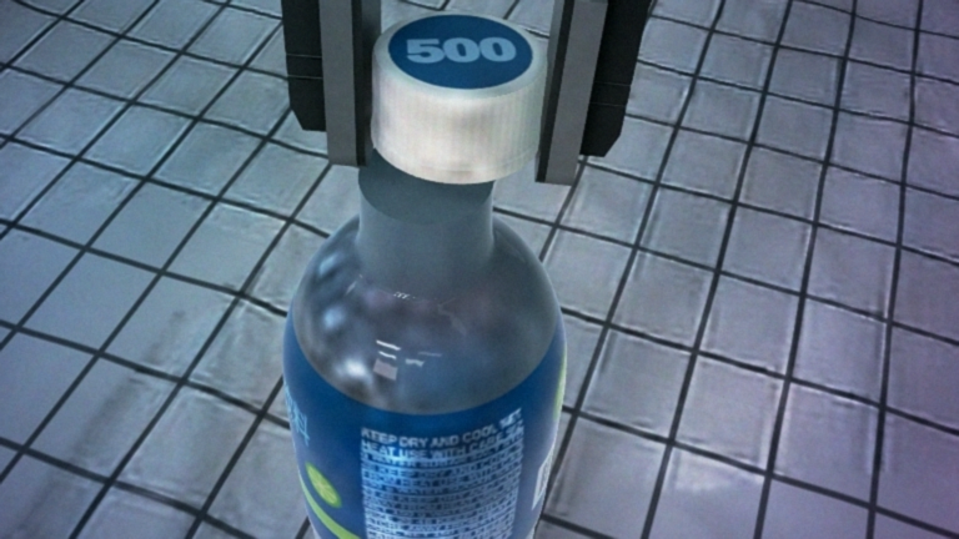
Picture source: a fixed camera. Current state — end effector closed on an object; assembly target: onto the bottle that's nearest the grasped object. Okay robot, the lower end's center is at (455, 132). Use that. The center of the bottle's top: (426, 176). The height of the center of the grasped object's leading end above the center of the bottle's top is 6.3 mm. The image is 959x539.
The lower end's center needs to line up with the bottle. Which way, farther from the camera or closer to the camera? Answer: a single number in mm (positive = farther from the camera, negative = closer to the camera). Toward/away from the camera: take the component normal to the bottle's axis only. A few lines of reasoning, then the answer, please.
Lower end at (455, 132), bottle at (426, 176)
Gap along the axis ≈ 6.3 mm
Pushed straight on, it lands at (455, 158)
Its miss has a component of 18.5 px farther from the camera
Scale that way ≈ 3.62 px/mm
Offset = 18.5 / 3.62 = 5.1 mm
Final answer: -5.1

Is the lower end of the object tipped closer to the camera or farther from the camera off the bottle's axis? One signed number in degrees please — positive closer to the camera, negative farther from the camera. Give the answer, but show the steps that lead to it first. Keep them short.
Lower end at (455, 132)
10 mm back along its center line: (458, 85)
If it were straight, that would be at (457, 88)
The difference has a component of 3.4 px farther from the camera
At about 3.52 px/mm, that's 3.4 / 3.52 = 1.0 mm
Its upper end leans asin(1.0 / 10) = 6° that way, so its lower end points closer to the camera
Final answer: +6

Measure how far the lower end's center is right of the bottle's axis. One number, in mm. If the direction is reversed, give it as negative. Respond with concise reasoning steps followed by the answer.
Lower end at (455, 132), bottle at (426, 176)
Gap along the axis ≈ 6.3 mm
Pushed straight on, it lands at (455, 158)
Its miss has a component of 28.5 px right
Scale that way ≈ 5.37 px/mm
Offset = 28.5 / 5.37 = 5.3 mm
Final answer: +5.3
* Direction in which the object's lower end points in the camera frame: [-0.06, 0.73, 0.68]
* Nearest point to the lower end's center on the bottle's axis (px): (426, 150)
